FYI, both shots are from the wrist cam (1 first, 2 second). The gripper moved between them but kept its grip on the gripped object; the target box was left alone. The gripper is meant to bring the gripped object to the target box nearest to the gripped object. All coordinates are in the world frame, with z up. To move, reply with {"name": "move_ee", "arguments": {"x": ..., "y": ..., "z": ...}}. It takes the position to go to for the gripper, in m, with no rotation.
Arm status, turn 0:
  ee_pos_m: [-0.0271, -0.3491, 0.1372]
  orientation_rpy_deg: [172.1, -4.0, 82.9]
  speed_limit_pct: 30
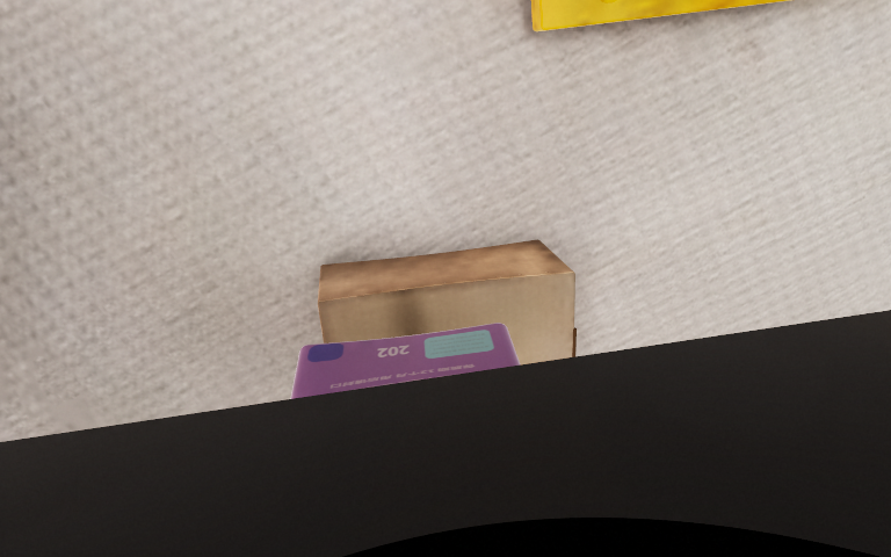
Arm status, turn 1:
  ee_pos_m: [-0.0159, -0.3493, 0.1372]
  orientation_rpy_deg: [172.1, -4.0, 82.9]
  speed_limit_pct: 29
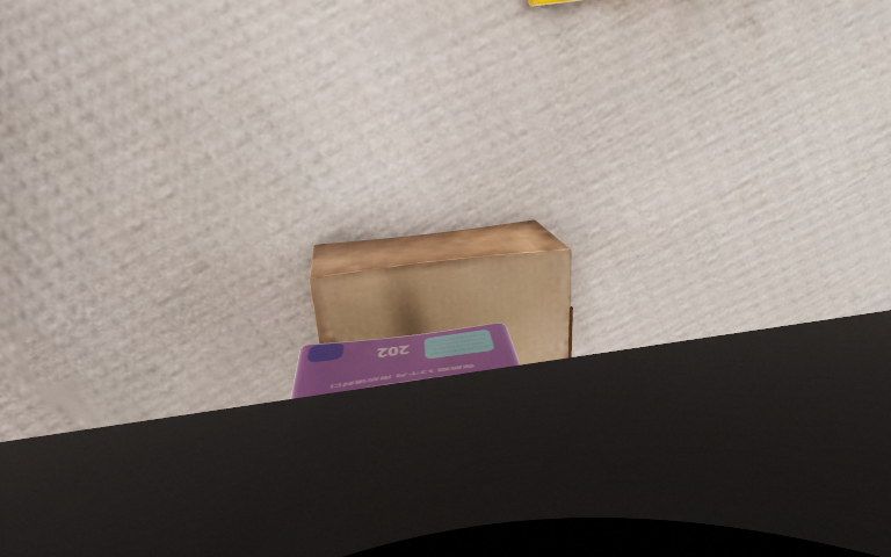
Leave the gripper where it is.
{"name": "move_ee", "arguments": {"x": -0.0159, "y": -0.3493, "z": 0.1372}}
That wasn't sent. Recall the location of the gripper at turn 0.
[-0.0271, -0.3491, 0.1372]
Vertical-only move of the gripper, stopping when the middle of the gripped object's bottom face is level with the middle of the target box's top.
{"name": "move_ee", "arguments": {"x": -0.0159, "y": -0.3493, "z": 0.0804}}
